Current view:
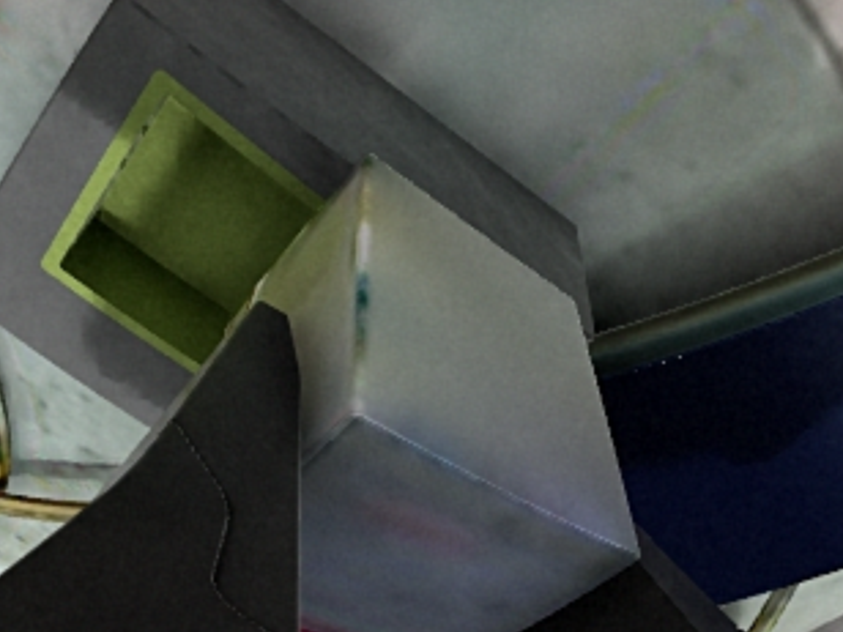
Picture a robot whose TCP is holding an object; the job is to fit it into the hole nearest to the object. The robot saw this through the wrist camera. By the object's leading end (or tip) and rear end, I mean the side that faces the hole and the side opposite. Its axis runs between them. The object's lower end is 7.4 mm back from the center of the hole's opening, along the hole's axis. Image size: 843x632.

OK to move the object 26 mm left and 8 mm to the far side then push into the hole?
Not yet. Tilt the object's rear end 5° left, pivoting on its leading end. Then make that move, and slide it straight in.
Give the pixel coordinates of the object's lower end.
[402, 309]
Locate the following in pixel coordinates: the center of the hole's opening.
[219, 269]
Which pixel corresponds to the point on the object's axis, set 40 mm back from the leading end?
[403, 558]
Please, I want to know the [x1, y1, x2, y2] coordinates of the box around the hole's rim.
[48, 94, 414, 406]
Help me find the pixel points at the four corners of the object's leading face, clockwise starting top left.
[368, 149], [589, 296], [428, 431], [217, 314]
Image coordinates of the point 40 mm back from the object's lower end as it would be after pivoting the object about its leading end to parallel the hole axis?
[367, 554]
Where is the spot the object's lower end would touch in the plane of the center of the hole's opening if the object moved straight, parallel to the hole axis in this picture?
[406, 277]
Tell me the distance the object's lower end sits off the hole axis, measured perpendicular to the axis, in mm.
28 mm
